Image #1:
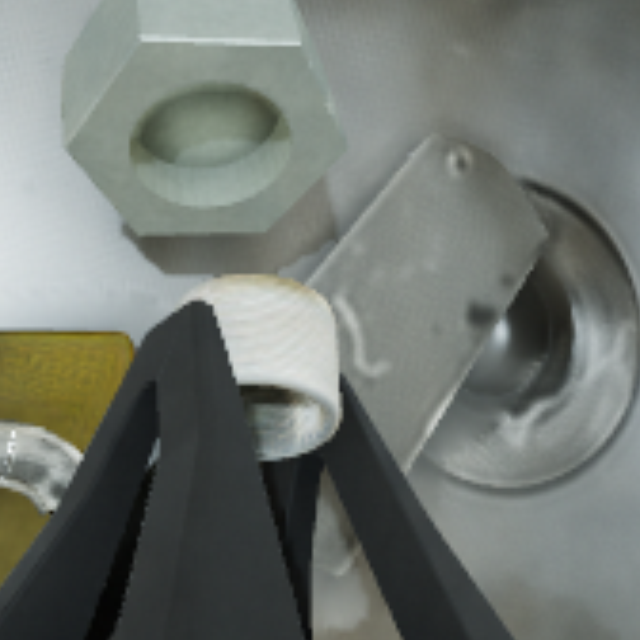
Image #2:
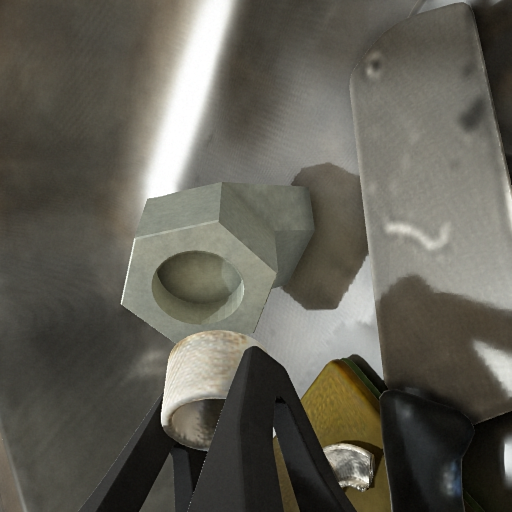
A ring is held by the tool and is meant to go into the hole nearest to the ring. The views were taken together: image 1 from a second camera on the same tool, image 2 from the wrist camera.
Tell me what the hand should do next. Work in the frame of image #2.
Swing the ring's tail end 8.8° toward the viewer, pivoting on its leading end. Move the ring 9 mm to the left and 3 mm away from the viewer. Then push it straight in.
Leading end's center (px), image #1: (253, 323)
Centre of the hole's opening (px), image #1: (211, 149)
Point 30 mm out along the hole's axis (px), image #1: (229, 262)
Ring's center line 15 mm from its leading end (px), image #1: (251, 396)
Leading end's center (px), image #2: (219, 361)
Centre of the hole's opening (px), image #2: (197, 289)
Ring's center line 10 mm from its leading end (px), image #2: (218, 391)
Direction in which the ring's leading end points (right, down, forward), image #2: [-0.02, -0.67, 0.74]
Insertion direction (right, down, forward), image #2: [-0.02, -0.55, 0.84]
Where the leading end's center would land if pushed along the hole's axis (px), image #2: (223, 285)
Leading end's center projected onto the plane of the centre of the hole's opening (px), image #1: (228, 179)

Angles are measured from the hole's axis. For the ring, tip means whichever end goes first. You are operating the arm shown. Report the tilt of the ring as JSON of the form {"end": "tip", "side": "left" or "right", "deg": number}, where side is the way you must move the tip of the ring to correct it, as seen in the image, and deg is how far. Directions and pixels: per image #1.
{"end": "tip", "side": "left", "deg": 8.9}

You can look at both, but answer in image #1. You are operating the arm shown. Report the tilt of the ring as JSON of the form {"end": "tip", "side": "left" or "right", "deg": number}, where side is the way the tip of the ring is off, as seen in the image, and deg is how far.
{"end": "tip", "side": "right", "deg": 8.9}

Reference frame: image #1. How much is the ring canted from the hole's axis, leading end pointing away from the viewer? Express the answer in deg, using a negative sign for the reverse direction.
-0.5
